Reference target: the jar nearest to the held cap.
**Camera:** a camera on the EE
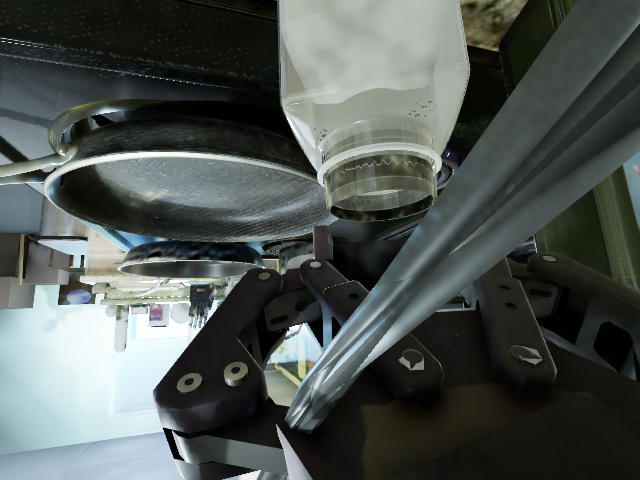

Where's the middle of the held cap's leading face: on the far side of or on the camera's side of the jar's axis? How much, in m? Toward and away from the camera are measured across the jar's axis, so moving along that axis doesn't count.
far side, 0.008 m
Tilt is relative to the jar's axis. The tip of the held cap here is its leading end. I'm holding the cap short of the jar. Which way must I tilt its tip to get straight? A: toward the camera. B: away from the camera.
B
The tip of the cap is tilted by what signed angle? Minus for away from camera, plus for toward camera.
+7°
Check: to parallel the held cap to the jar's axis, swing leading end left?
yes
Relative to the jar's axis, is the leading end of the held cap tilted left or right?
right
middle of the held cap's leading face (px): (384, 244)
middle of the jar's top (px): (380, 207)
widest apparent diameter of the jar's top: 111 px
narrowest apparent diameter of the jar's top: 31 px
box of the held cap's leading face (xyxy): [325, 238, 447, 248]
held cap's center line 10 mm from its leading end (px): (385, 265)
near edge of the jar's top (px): (379, 189)
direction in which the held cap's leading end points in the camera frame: [-0.04, -1.00, 0.08]
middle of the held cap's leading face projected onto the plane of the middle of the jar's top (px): (381, 212)
